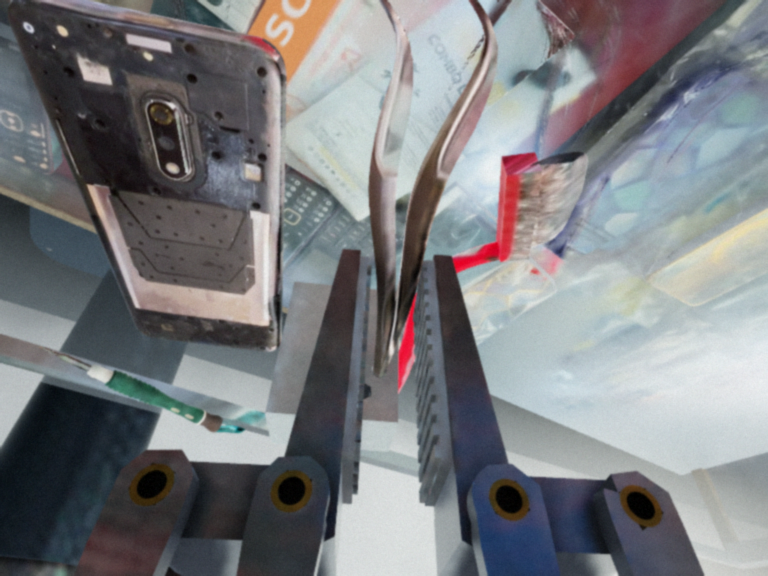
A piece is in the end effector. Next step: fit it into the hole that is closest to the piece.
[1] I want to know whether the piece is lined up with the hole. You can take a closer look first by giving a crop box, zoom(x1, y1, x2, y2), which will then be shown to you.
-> zoom(340, 320, 450, 430)
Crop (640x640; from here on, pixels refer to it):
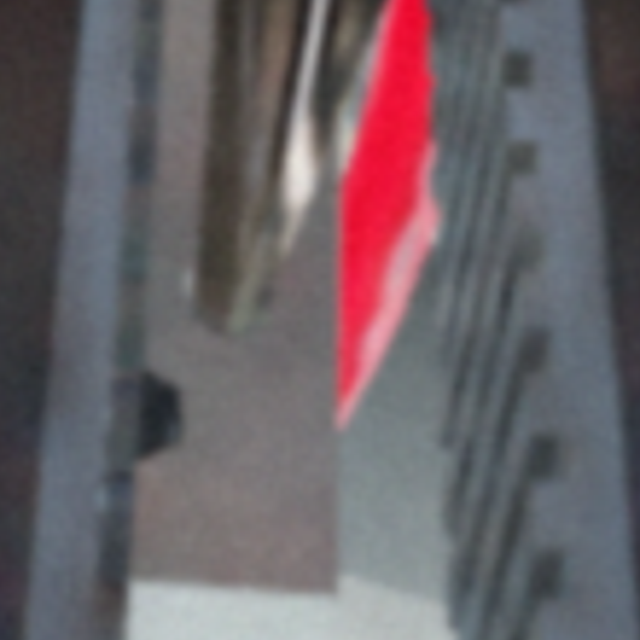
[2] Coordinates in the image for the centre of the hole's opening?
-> [125, 413]
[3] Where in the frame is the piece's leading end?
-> [228, 300]
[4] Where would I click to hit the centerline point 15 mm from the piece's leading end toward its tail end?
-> [253, 163]
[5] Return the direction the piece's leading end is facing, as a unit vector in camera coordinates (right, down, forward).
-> [-0.10, 0.66, 0.75]
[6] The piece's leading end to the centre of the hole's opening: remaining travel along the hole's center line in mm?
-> 19.8 mm
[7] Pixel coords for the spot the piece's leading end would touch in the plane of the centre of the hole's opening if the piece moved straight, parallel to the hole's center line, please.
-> [196, 450]
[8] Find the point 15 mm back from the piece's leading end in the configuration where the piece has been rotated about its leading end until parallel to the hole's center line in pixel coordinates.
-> [257, 165]
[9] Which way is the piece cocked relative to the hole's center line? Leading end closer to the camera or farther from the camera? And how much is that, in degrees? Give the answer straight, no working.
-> 0°
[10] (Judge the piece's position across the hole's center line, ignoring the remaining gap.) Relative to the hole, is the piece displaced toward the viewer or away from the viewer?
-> Toward the viewer
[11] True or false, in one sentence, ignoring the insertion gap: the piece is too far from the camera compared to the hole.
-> False, it is not too far from the camera.
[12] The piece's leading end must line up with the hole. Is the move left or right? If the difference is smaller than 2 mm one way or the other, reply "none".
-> Left
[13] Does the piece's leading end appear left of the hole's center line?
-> No
